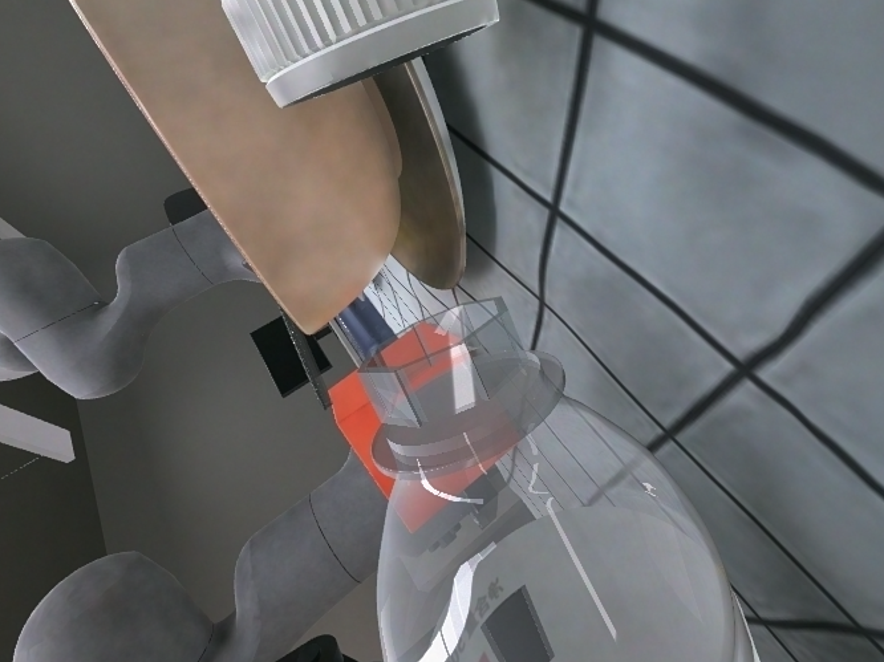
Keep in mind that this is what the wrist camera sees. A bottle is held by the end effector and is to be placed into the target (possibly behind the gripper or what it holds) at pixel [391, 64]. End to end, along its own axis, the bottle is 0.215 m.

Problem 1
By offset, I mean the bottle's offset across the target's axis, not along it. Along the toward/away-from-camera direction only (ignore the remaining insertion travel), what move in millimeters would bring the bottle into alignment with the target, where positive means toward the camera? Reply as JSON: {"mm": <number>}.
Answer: {"mm": -5.2}
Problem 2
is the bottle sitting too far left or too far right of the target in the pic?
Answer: too far left
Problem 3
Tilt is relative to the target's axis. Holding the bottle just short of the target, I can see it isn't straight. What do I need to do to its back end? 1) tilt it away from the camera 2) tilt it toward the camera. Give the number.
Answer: 1
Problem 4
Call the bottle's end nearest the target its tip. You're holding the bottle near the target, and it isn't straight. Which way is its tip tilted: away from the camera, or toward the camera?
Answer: away
